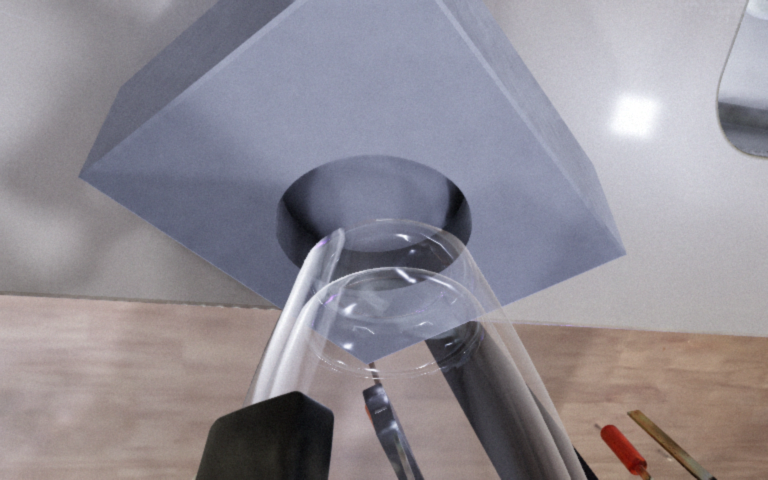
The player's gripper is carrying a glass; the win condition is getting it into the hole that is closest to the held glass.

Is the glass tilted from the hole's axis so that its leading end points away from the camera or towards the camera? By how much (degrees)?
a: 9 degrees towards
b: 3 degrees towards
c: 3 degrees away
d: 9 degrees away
c
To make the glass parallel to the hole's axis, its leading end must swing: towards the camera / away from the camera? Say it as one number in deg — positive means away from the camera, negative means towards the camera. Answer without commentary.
-3
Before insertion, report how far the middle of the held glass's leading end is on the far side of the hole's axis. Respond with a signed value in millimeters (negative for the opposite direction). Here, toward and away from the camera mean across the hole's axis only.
4.4
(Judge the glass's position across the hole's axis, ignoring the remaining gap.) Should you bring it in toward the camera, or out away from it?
In toward the camera
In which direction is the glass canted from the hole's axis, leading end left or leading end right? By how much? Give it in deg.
Left, 2 degrees
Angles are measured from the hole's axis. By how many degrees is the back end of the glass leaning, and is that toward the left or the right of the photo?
2°, toward the right.
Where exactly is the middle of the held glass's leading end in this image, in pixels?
[385, 277]
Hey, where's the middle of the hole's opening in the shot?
[373, 230]
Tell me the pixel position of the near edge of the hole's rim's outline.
[371, 154]
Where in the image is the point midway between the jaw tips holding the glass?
[409, 453]
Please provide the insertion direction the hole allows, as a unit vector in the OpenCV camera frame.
[-0.02, -0.74, 0.67]
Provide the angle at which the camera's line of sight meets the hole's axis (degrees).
47 degrees
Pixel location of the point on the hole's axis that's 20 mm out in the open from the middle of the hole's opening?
[373, 288]
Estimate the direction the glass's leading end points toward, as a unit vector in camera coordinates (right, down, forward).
[-0.05, -0.70, 0.71]
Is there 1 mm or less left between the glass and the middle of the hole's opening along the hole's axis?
No
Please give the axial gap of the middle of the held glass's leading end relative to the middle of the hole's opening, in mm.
12.9 mm
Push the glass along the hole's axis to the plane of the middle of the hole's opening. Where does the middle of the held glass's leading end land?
[385, 241]
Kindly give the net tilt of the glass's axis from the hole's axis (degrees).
3 degrees
